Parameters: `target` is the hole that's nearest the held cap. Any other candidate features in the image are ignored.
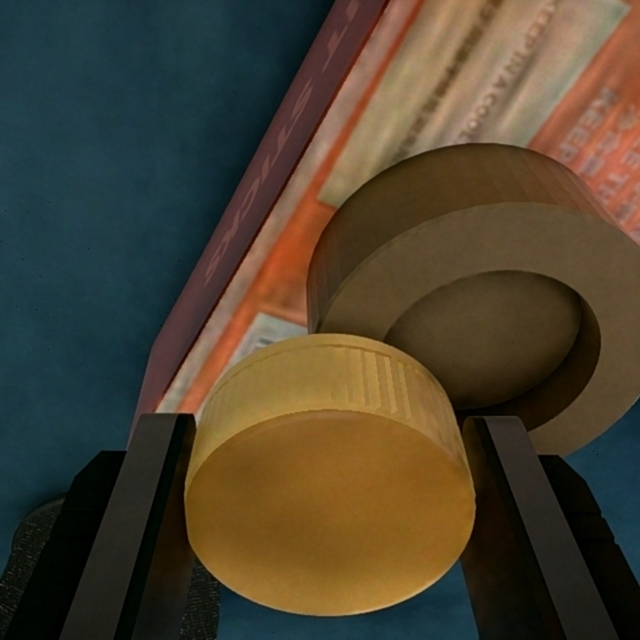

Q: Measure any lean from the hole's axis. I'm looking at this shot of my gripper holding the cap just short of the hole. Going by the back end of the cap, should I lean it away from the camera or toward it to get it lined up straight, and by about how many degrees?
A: Away from the camera, 6°

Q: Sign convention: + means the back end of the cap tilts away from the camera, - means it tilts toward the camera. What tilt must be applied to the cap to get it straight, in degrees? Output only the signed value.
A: +6
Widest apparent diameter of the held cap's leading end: 257 px
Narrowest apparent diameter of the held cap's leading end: 199 px
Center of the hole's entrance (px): [487, 365]

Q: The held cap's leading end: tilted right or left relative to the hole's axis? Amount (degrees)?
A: Right, 1°

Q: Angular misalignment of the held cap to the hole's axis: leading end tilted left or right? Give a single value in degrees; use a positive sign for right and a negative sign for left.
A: 1

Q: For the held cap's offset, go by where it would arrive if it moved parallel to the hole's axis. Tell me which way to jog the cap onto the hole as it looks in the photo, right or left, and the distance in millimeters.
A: Right, 29.0 millimeters

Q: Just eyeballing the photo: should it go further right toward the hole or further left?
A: It should go further right.
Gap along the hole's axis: 0.0221 m
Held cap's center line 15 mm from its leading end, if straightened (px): [332, 522]
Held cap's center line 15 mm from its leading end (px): [328, 514]

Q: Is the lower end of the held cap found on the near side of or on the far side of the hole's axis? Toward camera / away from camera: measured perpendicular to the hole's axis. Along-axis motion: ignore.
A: Near side

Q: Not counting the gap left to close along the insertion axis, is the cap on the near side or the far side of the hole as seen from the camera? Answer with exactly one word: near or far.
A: near
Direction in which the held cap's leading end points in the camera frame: [0.00, -0.50, 0.86]
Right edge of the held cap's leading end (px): [454, 416]
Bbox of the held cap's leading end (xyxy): [199, 332, 455, 532]
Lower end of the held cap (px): [327, 441]
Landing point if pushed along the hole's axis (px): [321, 352]
